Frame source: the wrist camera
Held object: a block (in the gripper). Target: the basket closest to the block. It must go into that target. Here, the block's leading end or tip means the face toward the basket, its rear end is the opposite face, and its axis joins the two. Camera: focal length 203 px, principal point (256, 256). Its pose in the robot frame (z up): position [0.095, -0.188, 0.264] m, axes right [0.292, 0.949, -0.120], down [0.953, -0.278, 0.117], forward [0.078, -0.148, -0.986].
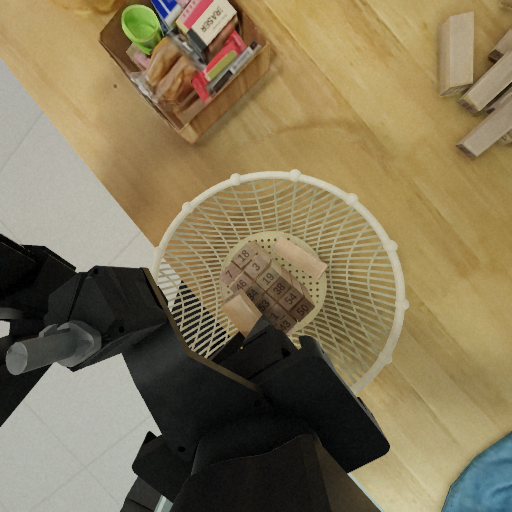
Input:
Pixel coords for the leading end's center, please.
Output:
(253, 321)

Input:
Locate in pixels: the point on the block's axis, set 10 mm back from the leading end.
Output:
(253, 326)

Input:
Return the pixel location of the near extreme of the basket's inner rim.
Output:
(299, 178)

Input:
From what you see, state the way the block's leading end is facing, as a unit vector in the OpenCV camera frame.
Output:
[0.02, -0.21, 0.98]

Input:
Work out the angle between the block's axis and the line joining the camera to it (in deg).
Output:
30°

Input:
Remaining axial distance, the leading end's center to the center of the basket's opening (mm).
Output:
Hard to tell from this far: about 0 to 13 mm. A closer look would settle it.

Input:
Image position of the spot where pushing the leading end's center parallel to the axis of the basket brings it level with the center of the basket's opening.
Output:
(254, 317)

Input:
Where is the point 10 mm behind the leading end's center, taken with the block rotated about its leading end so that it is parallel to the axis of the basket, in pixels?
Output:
(251, 325)

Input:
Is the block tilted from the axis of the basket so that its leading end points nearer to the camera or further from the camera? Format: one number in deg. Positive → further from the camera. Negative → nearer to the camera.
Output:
-4

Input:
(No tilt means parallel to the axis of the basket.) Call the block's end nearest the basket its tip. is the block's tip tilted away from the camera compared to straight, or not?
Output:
no

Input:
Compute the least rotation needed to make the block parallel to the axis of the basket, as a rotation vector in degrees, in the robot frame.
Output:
[4, -7, 0]

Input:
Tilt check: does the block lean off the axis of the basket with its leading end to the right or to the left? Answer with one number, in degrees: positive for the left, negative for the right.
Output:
7

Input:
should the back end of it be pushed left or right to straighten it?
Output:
left

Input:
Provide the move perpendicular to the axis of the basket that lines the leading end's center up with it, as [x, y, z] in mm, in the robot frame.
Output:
[-10.2, 17.0, 0.0]

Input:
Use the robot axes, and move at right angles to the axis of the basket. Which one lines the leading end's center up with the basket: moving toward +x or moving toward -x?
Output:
-x

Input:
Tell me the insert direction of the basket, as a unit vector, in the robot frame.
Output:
[0.00, 0.00, -1.00]

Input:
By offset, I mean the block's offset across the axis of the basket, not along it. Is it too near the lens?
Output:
No

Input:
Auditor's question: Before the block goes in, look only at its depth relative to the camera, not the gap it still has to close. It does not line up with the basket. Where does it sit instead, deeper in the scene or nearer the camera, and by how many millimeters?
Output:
Deeper in the scene, 17 mm

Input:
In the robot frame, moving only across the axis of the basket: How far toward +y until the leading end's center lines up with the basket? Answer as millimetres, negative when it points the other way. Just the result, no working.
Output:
17

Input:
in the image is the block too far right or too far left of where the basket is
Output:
too far left
